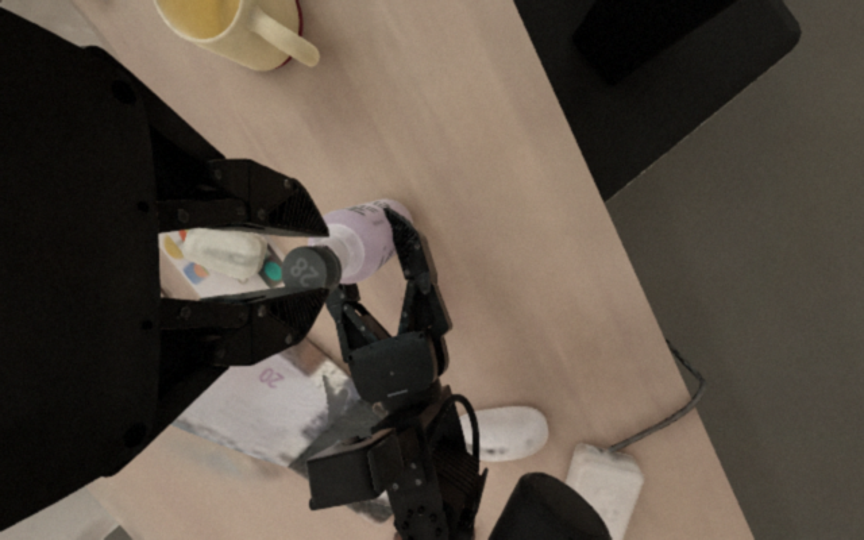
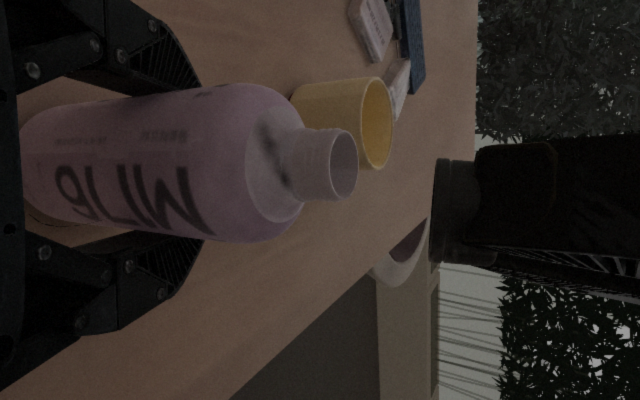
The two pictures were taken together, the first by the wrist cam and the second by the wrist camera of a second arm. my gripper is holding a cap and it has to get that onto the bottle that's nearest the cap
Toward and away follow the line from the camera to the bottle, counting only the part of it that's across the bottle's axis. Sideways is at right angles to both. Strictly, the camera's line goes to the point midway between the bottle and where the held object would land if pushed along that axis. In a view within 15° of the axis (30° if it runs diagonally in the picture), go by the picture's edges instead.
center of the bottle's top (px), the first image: [322, 259]
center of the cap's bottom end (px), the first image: [319, 271]
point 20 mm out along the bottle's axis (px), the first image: [308, 267]
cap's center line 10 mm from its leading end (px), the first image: [310, 271]
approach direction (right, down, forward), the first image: [0.15, -0.28, 0.95]
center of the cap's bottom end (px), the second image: [432, 209]
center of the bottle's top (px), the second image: [344, 165]
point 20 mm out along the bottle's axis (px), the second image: [401, 166]
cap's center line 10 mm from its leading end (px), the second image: [468, 212]
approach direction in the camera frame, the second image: [-0.87, -0.05, 0.49]
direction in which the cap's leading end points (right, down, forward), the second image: [-0.96, -0.08, 0.26]
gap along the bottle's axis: 30.9 mm
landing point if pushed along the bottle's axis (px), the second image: [338, 203]
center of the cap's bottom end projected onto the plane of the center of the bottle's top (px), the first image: [340, 258]
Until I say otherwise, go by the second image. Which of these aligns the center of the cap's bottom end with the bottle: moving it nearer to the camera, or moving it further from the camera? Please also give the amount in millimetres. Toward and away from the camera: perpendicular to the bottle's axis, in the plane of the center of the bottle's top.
3.4 mm further
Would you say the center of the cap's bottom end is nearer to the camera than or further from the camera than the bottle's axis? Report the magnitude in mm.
3.4 mm nearer
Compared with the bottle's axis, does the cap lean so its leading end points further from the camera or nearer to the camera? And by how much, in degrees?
14° nearer
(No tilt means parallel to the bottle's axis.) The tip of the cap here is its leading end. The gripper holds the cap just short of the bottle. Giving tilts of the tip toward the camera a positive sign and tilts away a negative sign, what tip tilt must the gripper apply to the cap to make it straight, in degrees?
-14°
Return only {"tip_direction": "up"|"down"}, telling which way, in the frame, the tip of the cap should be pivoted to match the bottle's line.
{"tip_direction": "down"}
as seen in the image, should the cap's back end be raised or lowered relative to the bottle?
it should be raised.
